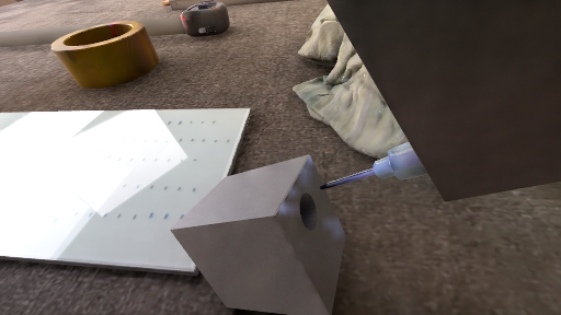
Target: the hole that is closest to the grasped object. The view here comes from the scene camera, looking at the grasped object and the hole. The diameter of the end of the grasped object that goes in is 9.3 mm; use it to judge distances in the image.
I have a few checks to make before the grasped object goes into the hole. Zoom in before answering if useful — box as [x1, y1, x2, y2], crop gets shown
[270, 90, 480, 300]
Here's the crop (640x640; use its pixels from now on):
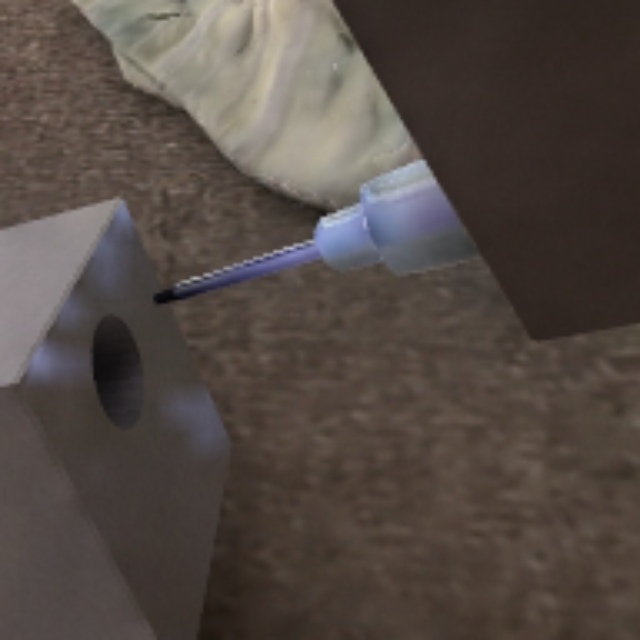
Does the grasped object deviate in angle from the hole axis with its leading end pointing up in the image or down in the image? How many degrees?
5.6° down
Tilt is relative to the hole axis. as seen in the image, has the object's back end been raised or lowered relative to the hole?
it's been raised.
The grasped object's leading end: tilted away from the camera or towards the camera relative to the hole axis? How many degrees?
8.2° away
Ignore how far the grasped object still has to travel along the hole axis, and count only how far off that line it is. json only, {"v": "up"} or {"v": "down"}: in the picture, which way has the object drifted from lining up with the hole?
{"v": "up"}
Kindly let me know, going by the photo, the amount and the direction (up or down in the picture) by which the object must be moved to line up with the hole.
Down, 6.9 mm
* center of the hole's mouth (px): (119,370)
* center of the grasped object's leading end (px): (153,300)
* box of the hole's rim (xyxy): [91, 314, 144, 429]
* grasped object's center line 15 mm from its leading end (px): (284,259)
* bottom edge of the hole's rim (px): (129,429)
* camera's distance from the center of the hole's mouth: 8.1 cm
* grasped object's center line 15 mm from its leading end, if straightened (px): (294,274)
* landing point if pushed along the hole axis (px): (109,308)
